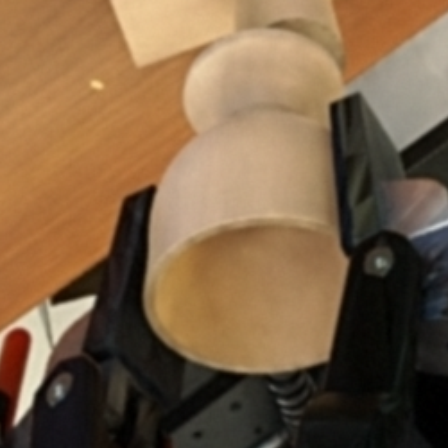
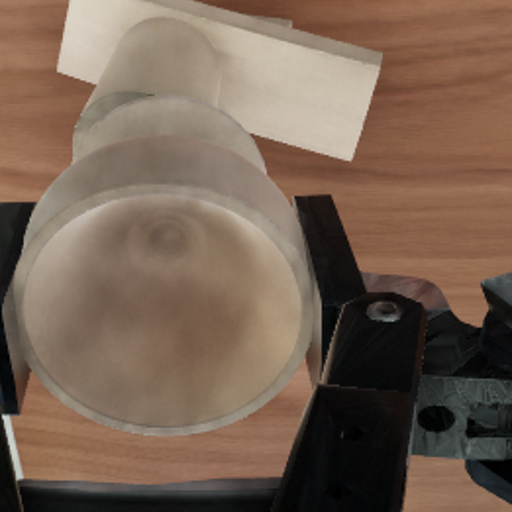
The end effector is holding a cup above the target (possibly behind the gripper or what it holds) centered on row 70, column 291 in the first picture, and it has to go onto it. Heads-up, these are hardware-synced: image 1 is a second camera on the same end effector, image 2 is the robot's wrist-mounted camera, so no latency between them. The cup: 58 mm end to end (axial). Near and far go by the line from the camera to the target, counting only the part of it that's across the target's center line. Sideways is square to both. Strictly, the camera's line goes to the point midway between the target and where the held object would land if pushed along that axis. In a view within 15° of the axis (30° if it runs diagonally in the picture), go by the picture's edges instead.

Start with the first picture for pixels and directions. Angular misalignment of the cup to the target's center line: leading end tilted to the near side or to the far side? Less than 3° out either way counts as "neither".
Near side
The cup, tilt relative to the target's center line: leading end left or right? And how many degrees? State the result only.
14° right
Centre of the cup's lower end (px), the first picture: [264, 89]
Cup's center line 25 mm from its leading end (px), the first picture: [265, 165]
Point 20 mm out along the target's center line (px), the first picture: [311, 111]
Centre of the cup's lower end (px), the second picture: [168, 185]
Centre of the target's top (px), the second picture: [138, 157]
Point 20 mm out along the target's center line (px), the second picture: [107, 195]
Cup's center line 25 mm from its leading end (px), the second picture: [165, 233]
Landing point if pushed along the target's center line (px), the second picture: [175, 174]
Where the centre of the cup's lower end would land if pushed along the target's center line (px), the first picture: [259, 78]
